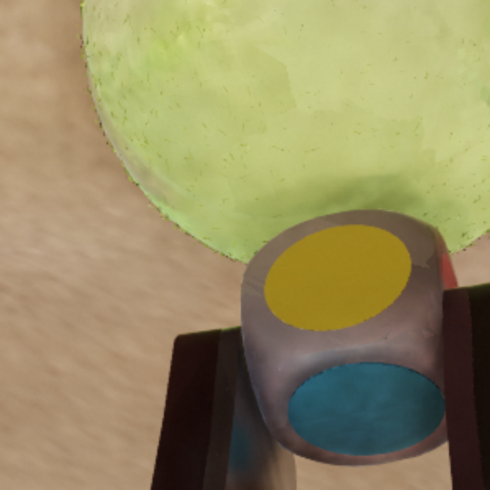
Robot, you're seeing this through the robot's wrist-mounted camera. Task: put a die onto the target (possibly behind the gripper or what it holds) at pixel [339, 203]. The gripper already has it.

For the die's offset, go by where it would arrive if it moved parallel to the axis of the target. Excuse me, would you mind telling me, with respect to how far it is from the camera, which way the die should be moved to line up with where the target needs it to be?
Farther from the camera
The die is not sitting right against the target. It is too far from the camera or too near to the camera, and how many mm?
Too near to the camera, by 2.5 mm.
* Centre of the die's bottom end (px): (359, 271)
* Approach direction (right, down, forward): [-0.06, -0.67, 0.74]
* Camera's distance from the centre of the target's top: 17.4 cm
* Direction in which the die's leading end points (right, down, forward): [-0.06, -0.67, 0.74]
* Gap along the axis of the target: 13.4 mm
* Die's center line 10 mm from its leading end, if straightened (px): (360, 341)
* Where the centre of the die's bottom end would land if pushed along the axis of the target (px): (358, 186)
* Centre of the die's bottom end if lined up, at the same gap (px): (339, 288)
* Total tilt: 0 degrees
